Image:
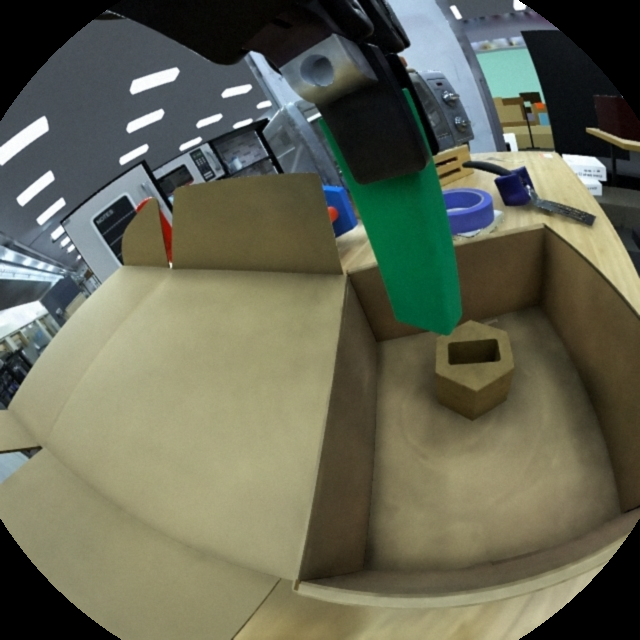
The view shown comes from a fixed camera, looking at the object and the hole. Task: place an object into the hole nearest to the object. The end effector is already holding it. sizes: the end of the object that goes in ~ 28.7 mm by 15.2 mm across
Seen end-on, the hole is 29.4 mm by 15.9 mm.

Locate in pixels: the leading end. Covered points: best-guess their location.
[428, 317]

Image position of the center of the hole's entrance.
[473, 351]

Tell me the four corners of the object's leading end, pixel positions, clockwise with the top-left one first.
[410, 300], [463, 313], [449, 337], [394, 320]

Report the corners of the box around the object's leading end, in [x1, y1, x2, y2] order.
[394, 300, 463, 337]

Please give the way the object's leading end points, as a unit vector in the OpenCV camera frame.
[0.40, 0.73, 0.56]

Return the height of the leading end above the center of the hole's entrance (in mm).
33.5

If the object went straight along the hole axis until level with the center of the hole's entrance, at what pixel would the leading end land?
[435, 362]

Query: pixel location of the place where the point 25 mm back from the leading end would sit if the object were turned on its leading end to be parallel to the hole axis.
[418, 270]

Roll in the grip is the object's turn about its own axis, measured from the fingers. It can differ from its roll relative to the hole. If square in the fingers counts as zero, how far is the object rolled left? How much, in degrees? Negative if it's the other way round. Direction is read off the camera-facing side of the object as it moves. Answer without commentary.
15

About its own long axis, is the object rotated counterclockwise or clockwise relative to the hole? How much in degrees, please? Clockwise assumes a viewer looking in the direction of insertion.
28 degrees clockwise

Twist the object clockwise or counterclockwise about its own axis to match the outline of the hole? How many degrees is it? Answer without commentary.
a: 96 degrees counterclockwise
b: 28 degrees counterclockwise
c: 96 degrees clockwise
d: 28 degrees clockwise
b

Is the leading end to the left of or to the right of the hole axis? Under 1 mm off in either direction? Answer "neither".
Left
